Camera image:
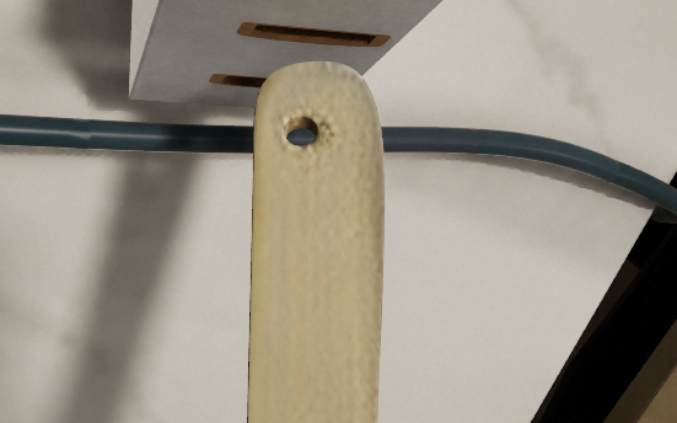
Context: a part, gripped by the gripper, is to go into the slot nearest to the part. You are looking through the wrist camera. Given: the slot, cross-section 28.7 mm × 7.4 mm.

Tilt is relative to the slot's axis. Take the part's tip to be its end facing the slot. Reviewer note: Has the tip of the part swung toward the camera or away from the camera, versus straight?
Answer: The tip has swung 12° away from the camera.
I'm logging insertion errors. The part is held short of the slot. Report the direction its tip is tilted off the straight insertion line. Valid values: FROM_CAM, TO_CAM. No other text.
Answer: FROM_CAM
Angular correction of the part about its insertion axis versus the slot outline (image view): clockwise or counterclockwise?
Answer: clockwise
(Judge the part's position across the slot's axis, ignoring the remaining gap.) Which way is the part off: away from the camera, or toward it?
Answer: toward
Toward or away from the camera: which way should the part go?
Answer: Away from the camera
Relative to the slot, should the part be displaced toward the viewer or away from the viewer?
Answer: Away from the viewer
